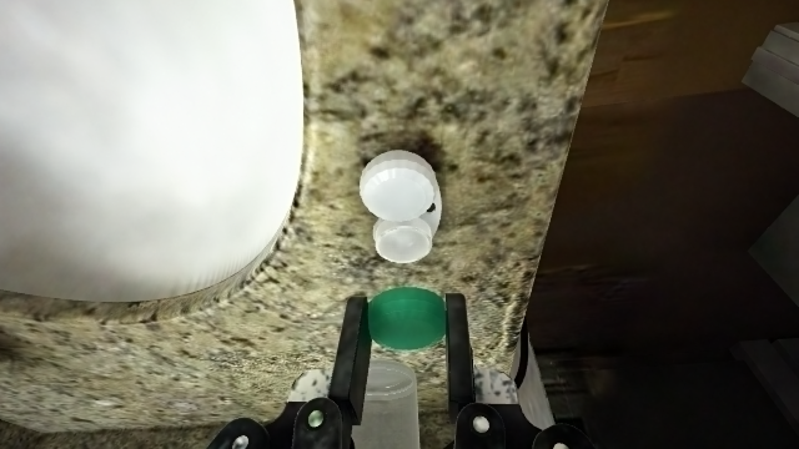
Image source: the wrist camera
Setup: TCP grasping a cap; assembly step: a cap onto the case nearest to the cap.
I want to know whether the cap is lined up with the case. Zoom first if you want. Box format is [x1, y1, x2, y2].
[300, 160, 500, 360]
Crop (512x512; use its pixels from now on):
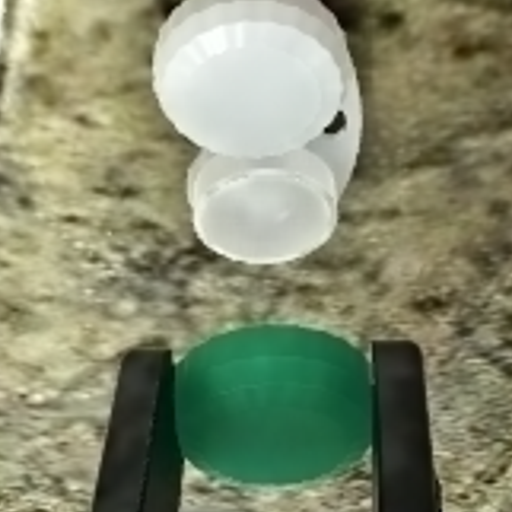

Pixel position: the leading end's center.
(273, 386)

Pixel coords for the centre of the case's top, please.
(265, 219)

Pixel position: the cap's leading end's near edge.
(270, 322)

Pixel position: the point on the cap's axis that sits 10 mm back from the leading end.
(274, 446)

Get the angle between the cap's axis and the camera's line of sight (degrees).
56 degrees

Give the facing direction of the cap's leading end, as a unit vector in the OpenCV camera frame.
[-0.01, -0.68, 0.74]

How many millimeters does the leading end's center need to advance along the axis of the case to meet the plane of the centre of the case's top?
38 mm

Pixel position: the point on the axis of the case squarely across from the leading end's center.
(272, 402)

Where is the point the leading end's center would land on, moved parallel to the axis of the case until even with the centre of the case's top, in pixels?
(265, 203)

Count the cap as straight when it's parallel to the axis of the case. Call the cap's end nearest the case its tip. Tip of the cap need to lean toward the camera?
Yes

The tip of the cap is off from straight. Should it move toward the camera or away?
toward

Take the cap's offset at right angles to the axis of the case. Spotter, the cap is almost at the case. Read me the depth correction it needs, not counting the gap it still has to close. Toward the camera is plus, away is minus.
-5 mm

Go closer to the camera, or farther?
Farther.

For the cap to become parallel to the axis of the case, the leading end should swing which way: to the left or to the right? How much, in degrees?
0 degrees

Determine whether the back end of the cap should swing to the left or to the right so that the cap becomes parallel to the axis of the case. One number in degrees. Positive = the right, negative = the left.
0
